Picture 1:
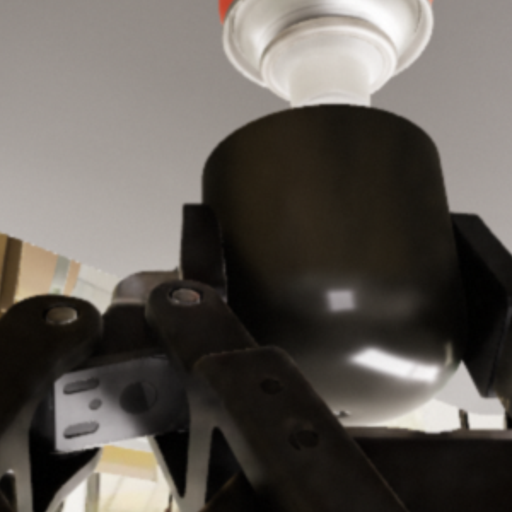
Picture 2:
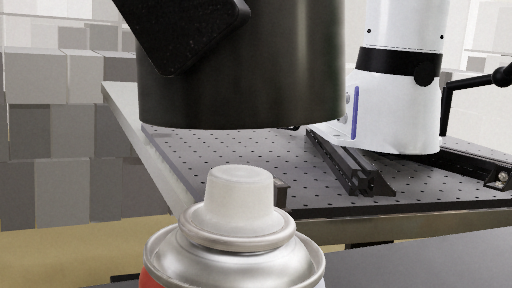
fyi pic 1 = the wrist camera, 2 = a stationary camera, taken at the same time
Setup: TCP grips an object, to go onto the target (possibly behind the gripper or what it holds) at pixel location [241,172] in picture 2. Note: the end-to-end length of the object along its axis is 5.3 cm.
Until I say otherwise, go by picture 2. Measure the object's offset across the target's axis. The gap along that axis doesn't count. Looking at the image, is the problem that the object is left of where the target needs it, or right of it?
It's left of it.
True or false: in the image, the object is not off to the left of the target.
False
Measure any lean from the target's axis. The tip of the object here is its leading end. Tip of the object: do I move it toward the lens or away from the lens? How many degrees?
Away from the lens, 3°
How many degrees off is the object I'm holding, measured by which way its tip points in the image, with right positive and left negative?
6°
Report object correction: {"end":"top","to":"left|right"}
{"end":"top","to":"right"}
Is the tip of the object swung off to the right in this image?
Yes.
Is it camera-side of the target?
Yes.
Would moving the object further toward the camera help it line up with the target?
No
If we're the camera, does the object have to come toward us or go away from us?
away from us
